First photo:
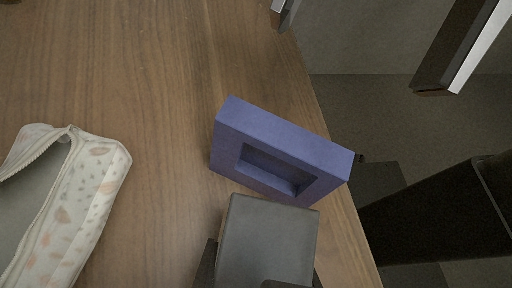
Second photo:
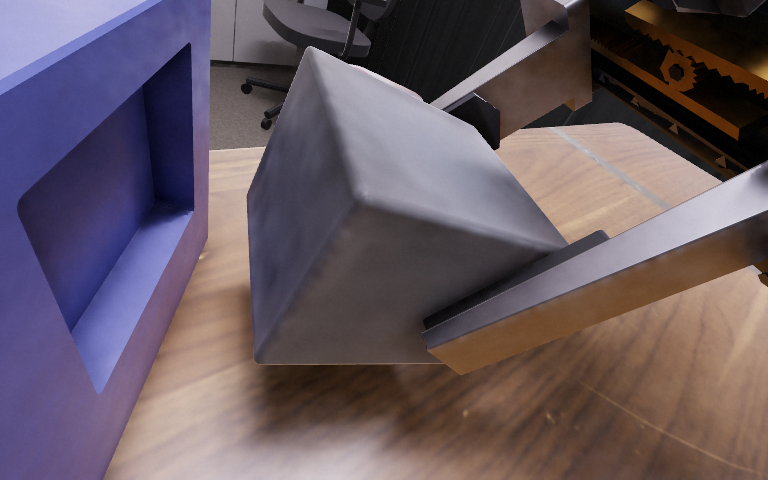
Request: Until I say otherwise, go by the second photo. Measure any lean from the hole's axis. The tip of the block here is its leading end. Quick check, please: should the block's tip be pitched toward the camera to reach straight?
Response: No
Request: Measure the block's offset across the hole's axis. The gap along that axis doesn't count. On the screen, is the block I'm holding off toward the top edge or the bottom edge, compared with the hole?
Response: top
